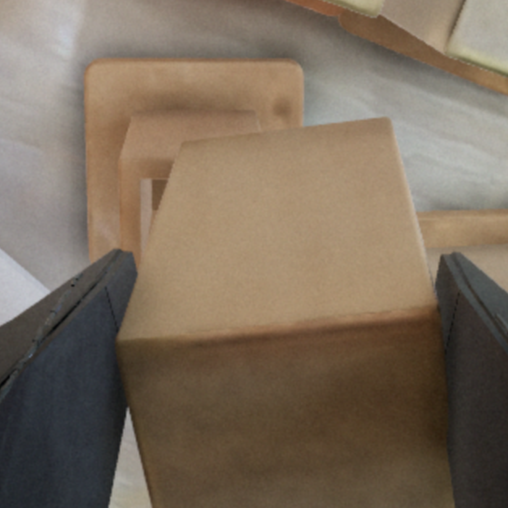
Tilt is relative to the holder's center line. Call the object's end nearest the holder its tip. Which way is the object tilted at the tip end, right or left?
Right
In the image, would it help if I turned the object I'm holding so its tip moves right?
No
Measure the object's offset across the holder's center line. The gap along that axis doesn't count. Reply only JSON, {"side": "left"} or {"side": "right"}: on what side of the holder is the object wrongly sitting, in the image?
{"side": "right"}
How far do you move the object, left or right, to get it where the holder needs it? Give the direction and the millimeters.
21.4 mm left
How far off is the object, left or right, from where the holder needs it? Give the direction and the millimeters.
21.4 mm right
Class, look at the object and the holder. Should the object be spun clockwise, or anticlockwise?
clockwise
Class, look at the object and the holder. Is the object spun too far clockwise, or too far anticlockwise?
anticlockwise
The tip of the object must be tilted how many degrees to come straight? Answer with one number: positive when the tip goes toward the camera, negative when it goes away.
-5°
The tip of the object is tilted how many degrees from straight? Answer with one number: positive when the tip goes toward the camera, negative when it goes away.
+5°
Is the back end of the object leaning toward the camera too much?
No
